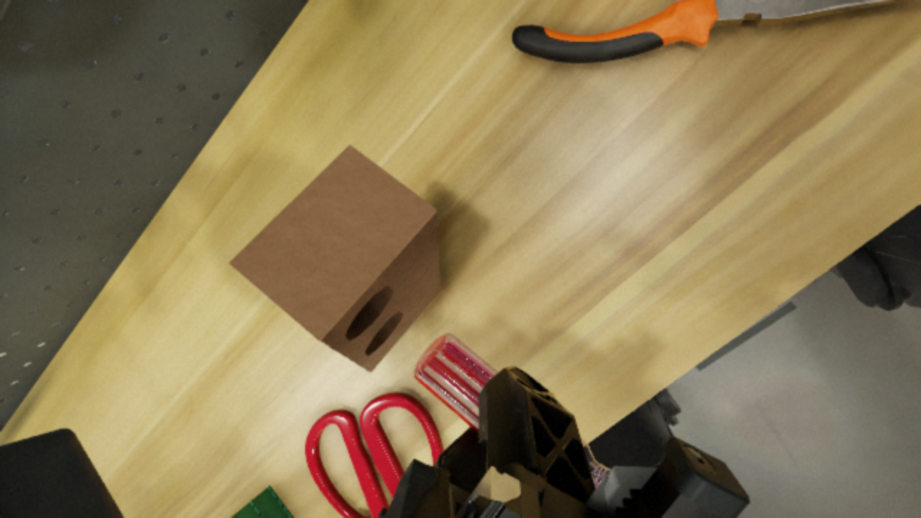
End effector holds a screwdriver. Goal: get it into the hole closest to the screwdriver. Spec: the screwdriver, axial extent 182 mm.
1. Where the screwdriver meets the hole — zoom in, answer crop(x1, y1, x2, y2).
crop(300, 180, 520, 400)
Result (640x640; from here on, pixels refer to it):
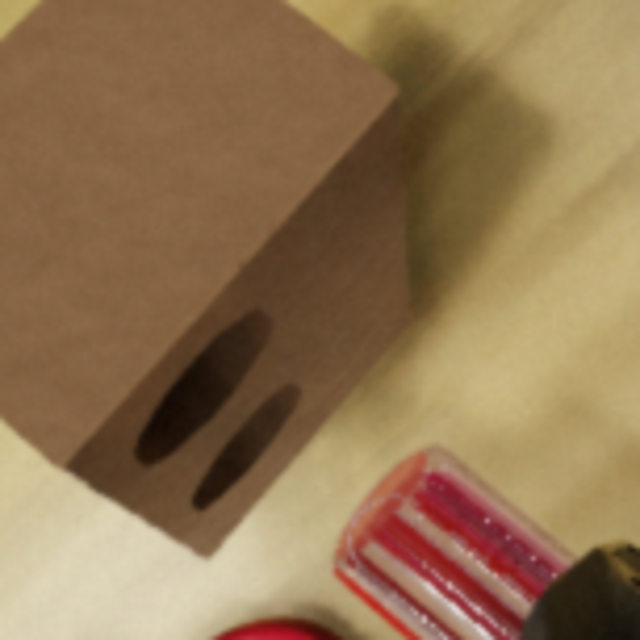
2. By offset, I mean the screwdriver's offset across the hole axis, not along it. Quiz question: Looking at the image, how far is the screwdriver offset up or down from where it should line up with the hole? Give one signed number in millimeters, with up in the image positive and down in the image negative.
+2.4 mm
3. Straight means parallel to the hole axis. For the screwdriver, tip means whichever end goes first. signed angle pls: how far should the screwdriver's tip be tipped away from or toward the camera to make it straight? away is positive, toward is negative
-7°
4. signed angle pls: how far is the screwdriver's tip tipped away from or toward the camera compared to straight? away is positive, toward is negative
+7°
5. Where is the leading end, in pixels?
[378, 501]
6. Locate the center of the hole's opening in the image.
[207, 385]
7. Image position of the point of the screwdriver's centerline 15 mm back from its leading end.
[467, 575]
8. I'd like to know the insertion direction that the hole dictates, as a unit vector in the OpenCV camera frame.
[-0.78, -0.60, 0.18]
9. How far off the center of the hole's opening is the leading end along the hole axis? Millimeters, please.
27.1 mm
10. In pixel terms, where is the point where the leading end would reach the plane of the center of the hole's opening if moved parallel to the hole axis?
[222, 373]
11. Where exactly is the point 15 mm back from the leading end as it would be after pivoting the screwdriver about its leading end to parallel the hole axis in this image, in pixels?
[468, 575]
